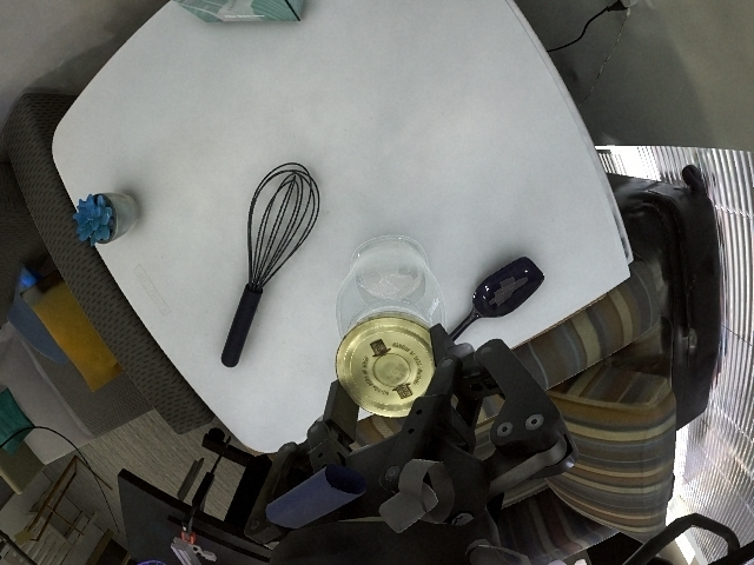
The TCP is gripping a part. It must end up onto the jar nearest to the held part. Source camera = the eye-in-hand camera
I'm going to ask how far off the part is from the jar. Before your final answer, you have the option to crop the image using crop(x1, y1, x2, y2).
crop(310, 250, 500, 440)
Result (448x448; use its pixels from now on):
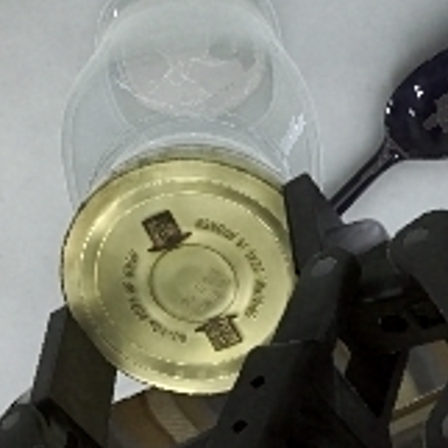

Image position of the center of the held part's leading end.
[196, 266]

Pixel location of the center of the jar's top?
[193, 230]

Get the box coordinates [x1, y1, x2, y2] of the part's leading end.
[69, 143, 326, 373]

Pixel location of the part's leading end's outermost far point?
[196, 373]

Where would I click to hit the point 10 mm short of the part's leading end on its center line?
[191, 283]

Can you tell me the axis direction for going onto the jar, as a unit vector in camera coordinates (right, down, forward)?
[0.03, -0.32, 0.95]

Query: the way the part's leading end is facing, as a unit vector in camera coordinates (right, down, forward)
[0.15, -0.22, 0.96]

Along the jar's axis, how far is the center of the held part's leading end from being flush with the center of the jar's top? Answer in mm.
18.5 mm

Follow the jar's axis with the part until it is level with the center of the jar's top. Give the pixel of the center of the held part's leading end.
[195, 230]

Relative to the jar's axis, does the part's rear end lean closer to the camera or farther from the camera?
Closer

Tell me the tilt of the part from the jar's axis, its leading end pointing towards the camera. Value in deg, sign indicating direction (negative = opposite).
-6

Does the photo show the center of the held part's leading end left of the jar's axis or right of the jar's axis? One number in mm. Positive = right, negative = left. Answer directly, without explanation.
0.6

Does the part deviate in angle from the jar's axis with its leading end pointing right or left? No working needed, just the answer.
Right

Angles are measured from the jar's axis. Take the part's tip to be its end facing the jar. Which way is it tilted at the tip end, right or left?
right
